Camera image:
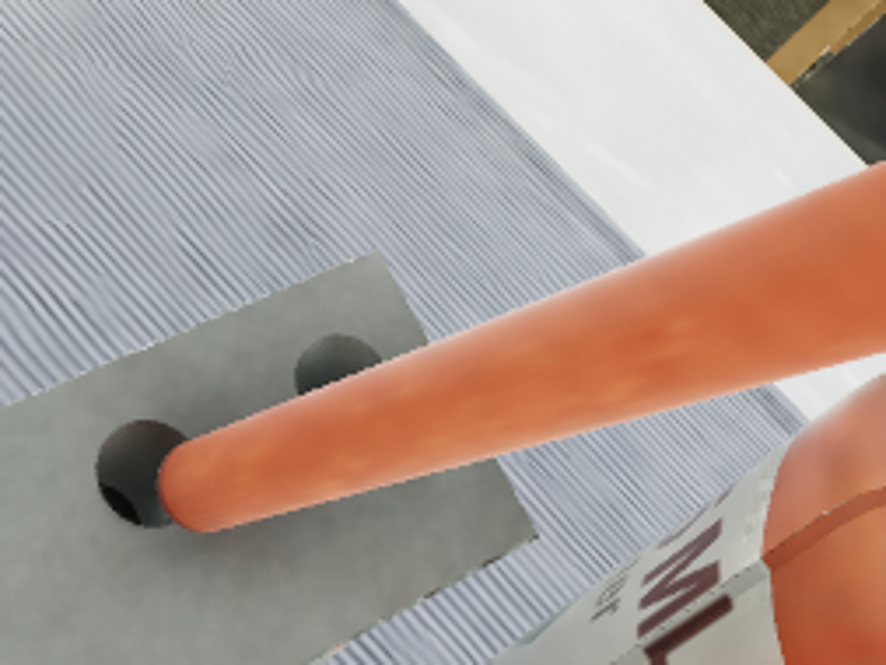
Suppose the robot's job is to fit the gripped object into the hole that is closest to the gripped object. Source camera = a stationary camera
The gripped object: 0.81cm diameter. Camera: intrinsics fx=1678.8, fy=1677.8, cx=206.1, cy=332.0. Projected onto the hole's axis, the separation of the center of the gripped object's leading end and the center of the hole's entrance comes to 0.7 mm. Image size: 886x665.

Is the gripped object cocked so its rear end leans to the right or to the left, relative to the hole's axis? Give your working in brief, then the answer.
Leading end at (197, 487)
50 mm back along its center line: (506, 384)
If it were straight, that would be at (442, 267)
The difference has a component of 61.9 px to the right
At about 14.8 px/mm, that's 61.9 / 14.8 = 4.2 mm
Its rear end leans asin(4.2 / 50) = 5° that way, so its leading end points to the left
=> right
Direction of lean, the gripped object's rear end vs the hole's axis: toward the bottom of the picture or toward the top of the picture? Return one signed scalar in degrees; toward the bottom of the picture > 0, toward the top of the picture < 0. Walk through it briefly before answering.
Leading end at (197, 487)
50 mm back along its center line: (506, 384)
If it were straight, that would be at (442, 267)
The difference has a component of 106.1 px toward the bottom of the picture
At about 15.04 px/mm, that's 106.1 / 15.04 = 7.1 mm
Its rear end leans asin(7.1 / 50) = 8° that way, so its leading end points toward the top of the picture
=> 8
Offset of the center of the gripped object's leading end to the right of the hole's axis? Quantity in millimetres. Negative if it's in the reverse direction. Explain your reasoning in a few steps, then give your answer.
Leading end at (197, 487), hole at (150, 473)
Gap along the axis ≈ 0.7 mm
Pushed straight in, it lands at (195, 489)
Its miss has a component of 45.4 px to the right
Scale that way ≈ 10.88 px/mm
Offset = 45.4 / 10.88 = 4.2 mm
=> 4.2
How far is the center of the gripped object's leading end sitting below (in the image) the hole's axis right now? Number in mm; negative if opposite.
1.1
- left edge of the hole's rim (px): (95, 468)
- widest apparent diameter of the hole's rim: 112 px
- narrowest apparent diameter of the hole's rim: 103 px
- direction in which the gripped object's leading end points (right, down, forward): [-0.38, 0.21, 0.90]
